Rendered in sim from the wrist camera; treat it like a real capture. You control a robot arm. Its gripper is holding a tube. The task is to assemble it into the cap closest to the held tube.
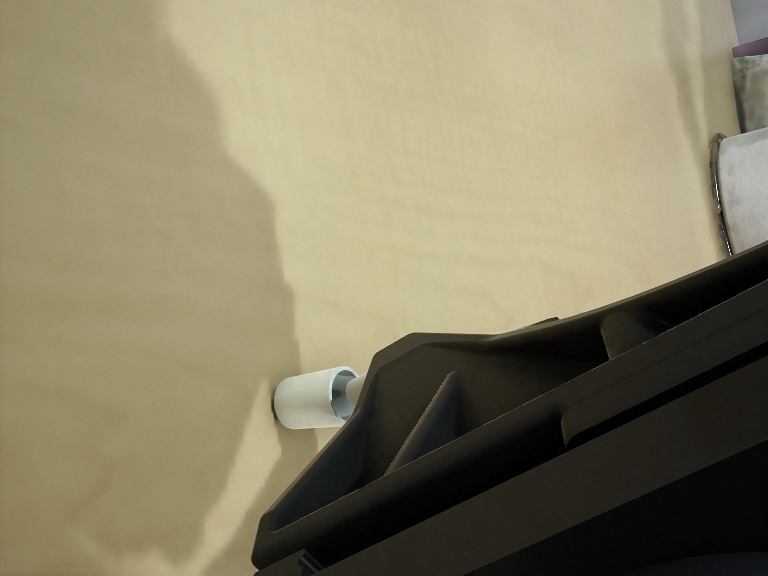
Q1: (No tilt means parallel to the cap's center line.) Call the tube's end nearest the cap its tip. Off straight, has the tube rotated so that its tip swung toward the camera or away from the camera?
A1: Away from the camera
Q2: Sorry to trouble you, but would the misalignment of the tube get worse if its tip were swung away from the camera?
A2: Yes
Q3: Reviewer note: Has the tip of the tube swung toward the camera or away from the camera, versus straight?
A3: The tip has swung 6° away from the camera.
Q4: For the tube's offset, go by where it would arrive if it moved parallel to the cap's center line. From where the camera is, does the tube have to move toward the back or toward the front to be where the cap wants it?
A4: back
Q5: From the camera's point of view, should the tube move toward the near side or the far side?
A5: Toward the far side.
